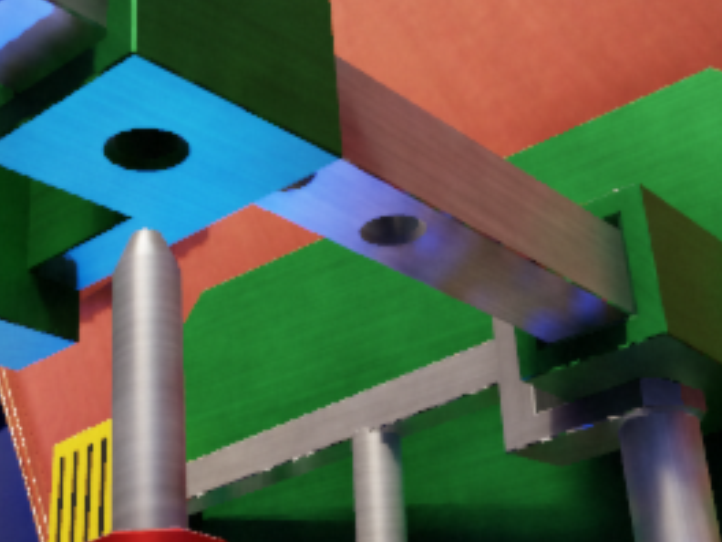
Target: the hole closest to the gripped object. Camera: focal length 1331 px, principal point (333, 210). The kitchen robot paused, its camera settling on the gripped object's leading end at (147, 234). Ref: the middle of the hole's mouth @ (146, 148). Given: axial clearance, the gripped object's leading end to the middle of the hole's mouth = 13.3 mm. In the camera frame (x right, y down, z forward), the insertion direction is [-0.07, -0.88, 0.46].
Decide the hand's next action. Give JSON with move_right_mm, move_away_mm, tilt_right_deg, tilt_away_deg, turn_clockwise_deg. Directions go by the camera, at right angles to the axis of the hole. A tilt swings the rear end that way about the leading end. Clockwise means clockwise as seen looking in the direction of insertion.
{"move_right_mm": 0.0, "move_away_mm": 7.5, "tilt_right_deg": 0, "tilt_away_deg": 5, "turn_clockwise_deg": 0}
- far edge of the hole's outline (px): (146, 166)
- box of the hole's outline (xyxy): [111, 130, 181, 165]
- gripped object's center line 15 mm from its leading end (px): (148, 388)
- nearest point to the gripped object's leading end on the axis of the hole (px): (147, 270)
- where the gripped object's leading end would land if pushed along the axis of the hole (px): (146, 108)
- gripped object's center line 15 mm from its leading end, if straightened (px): (147, 394)
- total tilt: 5°
